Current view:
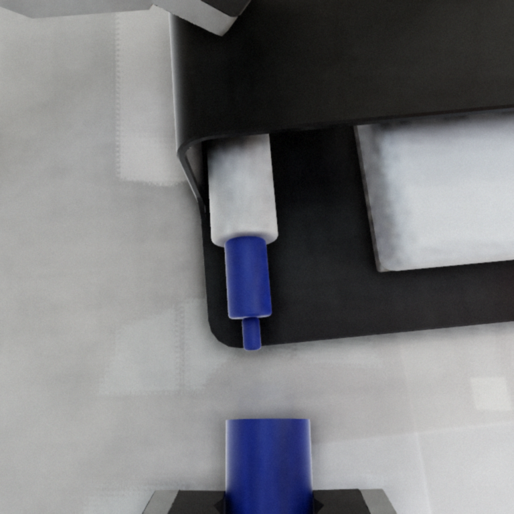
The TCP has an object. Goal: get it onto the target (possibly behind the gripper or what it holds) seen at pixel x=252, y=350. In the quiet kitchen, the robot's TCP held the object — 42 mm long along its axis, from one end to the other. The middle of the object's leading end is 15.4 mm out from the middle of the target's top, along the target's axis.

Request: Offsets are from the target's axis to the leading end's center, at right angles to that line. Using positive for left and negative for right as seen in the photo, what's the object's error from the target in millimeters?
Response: -2.1 mm

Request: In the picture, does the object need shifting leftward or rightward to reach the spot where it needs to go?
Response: It needs shifting leftward.

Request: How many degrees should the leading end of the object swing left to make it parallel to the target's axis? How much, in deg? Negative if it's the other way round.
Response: 5

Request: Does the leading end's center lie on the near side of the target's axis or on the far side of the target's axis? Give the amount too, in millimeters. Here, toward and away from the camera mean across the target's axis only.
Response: Hard to tell from this view: somewhere between 8.0 mm to the near side and 16.0 mm to the far side. I'd look again from closer, or from another side.

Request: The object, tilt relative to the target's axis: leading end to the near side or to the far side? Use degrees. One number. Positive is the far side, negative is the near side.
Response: 14

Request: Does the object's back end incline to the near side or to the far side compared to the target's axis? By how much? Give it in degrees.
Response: near side, 14°

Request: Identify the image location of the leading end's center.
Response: (267, 419)

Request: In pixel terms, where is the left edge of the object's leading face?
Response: (226, 420)

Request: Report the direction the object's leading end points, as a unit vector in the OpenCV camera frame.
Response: [-0.01, -0.90, 0.43]

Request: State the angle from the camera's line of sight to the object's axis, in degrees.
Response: 88°

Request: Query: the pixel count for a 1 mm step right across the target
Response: 4.1

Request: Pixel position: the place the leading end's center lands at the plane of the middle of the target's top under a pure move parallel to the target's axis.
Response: (261, 350)
